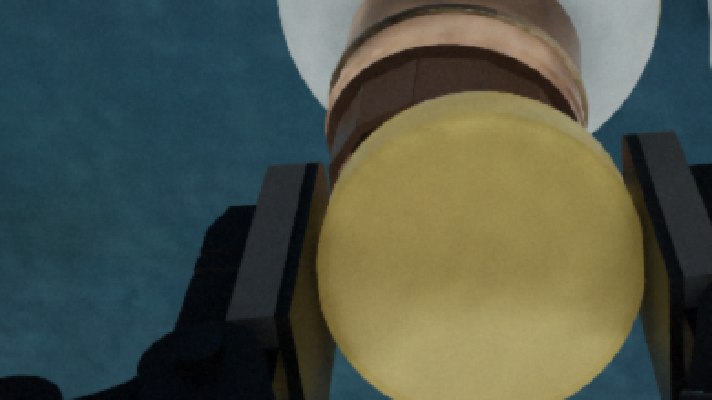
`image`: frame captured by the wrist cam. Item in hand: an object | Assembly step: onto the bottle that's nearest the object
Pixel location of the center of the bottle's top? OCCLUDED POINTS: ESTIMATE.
(449, 195)

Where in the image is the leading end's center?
(480, 237)

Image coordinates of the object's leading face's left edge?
(325, 226)

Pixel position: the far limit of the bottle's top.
(443, 278)

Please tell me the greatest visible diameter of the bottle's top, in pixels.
244 px

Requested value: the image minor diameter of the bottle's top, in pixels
177 px

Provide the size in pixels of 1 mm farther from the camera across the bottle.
5.2

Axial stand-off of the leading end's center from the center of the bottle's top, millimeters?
13.0 mm

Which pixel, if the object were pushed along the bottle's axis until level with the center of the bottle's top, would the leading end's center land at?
(485, 171)

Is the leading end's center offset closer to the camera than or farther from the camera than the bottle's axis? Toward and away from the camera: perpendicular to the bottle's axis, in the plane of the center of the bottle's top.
closer

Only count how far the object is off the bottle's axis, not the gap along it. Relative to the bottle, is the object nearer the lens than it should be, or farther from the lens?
Nearer

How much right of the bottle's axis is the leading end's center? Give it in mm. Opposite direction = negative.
4.7

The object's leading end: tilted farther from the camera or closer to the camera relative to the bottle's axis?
farther

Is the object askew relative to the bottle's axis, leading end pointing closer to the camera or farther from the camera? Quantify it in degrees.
farther, 25°

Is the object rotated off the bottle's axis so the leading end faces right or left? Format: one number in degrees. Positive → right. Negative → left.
-3

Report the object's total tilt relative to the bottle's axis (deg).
25°
